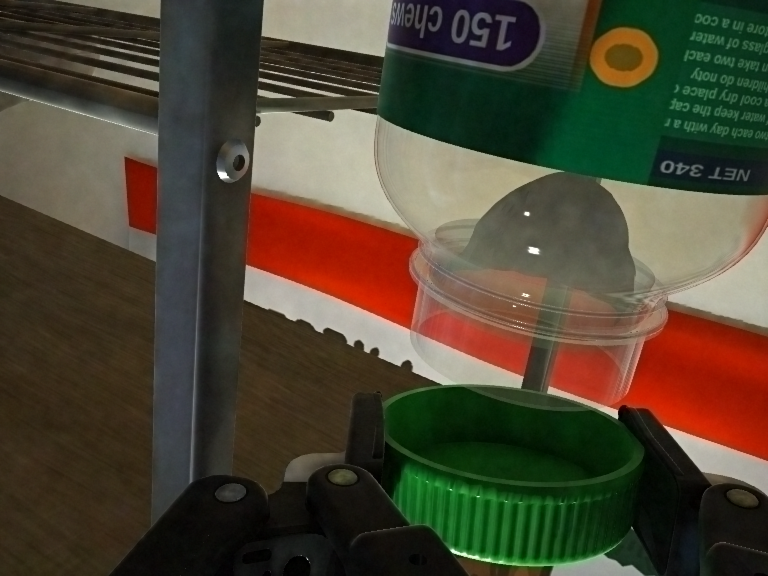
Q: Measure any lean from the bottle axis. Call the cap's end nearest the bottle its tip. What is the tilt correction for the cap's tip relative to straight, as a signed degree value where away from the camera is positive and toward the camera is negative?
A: -10°
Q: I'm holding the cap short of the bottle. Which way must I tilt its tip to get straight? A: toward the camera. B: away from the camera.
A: A
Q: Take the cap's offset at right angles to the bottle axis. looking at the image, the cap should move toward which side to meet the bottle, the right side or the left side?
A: the left side
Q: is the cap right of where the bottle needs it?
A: yes
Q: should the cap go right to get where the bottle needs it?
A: no
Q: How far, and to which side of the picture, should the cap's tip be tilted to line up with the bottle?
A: 8° to the right
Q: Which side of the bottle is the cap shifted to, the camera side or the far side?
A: The camera side, 9.4 mm.
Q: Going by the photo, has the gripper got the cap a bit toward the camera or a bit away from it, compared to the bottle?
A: A bit toward the camera, 9.4 mm.
